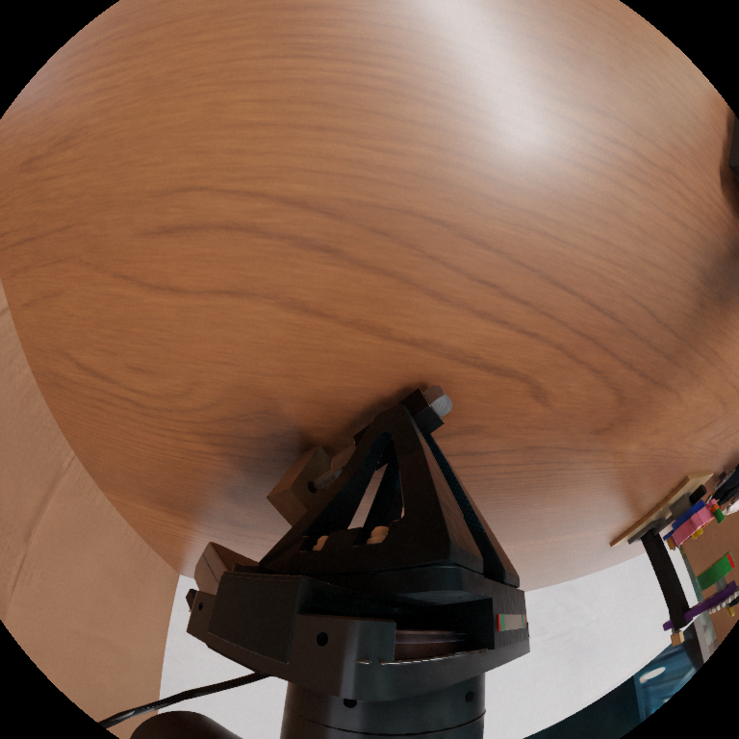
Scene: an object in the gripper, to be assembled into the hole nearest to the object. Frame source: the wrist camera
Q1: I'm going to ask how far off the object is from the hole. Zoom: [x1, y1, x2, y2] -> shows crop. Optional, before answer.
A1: [260, 450, 360, 550]
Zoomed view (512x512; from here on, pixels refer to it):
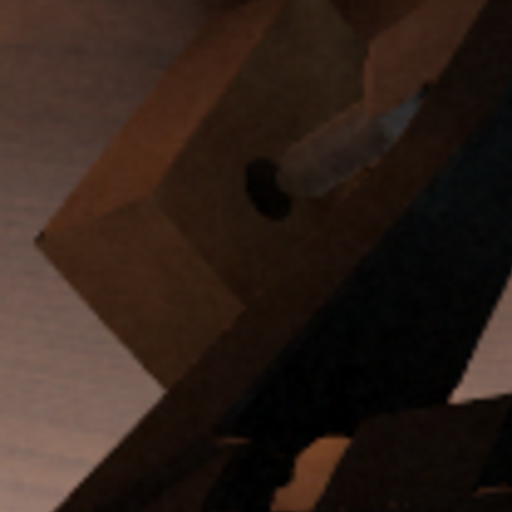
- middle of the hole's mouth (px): (268, 188)
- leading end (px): (283, 185)
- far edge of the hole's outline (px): (288, 180)
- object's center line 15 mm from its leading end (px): (396, 111)
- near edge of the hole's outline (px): (248, 197)
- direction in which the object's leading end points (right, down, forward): [-0.77, 0.61, 0.18]
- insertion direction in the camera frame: [-0.80, 0.49, 0.34]
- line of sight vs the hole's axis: 50°
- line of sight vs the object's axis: 59°
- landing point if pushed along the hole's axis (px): (260, 194)

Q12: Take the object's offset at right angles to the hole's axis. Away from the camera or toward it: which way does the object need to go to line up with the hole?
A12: away

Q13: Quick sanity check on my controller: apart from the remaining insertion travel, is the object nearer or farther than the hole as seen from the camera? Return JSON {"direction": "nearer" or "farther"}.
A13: {"direction": "nearer"}

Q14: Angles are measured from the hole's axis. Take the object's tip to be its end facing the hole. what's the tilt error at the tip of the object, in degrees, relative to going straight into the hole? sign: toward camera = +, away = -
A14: +7°

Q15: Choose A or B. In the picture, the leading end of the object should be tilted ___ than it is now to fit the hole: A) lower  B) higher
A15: B

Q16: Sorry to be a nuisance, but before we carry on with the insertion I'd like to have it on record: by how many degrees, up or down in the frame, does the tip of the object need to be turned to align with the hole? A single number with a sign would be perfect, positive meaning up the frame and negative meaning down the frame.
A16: +9°
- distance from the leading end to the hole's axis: 1.5 mm
